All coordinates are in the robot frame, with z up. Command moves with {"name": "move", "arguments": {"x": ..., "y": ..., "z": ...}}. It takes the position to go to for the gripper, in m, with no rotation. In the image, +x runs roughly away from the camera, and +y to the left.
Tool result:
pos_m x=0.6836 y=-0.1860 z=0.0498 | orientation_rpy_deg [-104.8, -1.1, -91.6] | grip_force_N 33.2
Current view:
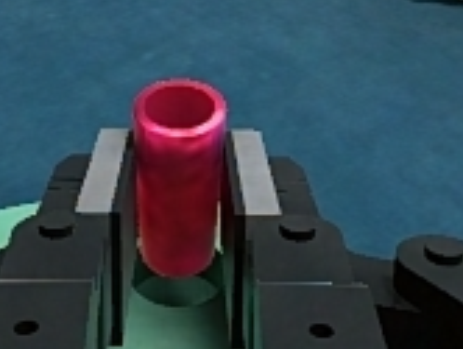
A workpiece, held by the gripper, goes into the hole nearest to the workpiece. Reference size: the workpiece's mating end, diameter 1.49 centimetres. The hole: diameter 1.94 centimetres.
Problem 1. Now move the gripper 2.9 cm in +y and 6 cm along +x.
{"name": "move", "arguments": {"x": 0.7436, "y": -0.1570, "z": 0.0498}}
